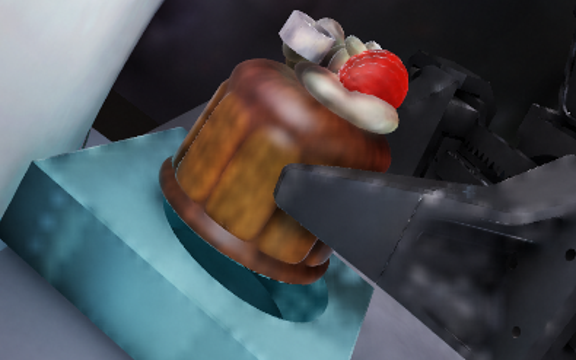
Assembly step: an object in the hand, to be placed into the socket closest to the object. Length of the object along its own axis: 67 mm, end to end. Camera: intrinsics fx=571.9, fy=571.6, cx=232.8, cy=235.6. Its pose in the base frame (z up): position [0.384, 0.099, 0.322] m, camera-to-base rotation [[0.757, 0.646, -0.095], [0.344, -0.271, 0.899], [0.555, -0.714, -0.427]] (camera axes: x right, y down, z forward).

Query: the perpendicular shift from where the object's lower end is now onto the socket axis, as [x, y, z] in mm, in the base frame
[6.9, -1.5, 0.0]

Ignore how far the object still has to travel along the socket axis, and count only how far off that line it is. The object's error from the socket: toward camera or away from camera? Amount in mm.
Away from camera, 2.1 mm.

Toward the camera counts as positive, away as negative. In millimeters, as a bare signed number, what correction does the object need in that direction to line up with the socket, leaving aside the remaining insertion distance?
2.1

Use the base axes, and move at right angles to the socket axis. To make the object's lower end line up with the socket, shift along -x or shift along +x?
+x

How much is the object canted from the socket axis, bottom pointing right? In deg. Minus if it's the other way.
4

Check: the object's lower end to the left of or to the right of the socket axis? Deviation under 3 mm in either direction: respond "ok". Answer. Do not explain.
Left

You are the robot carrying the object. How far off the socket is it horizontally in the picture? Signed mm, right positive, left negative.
-6.7 mm

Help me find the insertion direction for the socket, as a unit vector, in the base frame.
[0.00, 0.00, -1.00]

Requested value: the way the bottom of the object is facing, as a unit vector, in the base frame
[0.07, -0.01, -1.00]
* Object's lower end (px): (242, 220)
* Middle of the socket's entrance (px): (249, 244)
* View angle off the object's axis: 68°
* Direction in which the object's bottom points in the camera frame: [-0.50, 0.76, 0.41]
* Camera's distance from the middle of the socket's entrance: 18.7 cm
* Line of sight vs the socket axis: 65°
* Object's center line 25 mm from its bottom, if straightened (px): (287, 161)
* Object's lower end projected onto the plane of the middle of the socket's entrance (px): (234, 229)
